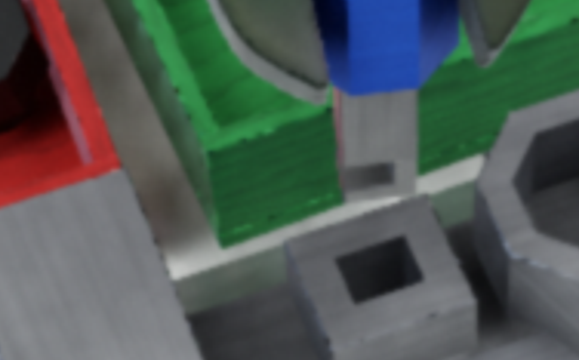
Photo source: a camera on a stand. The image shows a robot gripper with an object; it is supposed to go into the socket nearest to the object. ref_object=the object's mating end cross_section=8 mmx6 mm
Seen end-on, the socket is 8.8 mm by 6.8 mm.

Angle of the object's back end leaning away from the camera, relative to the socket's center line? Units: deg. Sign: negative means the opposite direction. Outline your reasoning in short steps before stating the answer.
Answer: Leading end at (376, 177)
20 mm back along its center line: (374, 66)
If it were straight, that would be at (372, 69)
The difference has a component of 2.5 px away from the camera
At about 8.21 px/mm, that's 2.5 / 8.21 = 0.3 mm
Its back end leans asin(0.3 / 20) = 1° that way, so its leading end points towards the camera
Answer: 1
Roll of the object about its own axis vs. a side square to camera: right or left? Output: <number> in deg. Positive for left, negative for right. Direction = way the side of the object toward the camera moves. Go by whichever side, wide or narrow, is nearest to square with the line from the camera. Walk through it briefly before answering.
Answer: Across its leading end, its midline runs from (339, 181) to (413, 172)
Square to the camera, that would run from (339, 178) to (413, 176)
So it's rolled about 7° right
Answer: -7
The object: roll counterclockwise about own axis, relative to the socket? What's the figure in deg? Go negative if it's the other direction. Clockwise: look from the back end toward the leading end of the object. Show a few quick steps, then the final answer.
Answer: Across its leading end, its midline runs from (339, 181) to (413, 172)
Matched to the socket, that would run from (341, 188) to (411, 166)
So it's rolled about 13° clockwise
Answer: -13
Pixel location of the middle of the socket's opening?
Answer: (379, 269)
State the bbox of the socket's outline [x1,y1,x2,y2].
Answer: [333, 234, 425, 305]
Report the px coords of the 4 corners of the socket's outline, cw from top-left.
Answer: (333, 258), (404, 234), (425, 280), (354, 305)
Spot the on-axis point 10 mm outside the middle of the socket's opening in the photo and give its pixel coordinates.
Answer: (377, 224)
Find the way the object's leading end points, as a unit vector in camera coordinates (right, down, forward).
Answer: [-0.05, 0.48, 0.87]
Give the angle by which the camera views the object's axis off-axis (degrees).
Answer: 34
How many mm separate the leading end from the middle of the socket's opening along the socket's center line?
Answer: 20.8 mm
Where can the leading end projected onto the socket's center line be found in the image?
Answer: (375, 171)
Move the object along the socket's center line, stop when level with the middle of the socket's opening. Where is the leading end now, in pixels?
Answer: (380, 274)
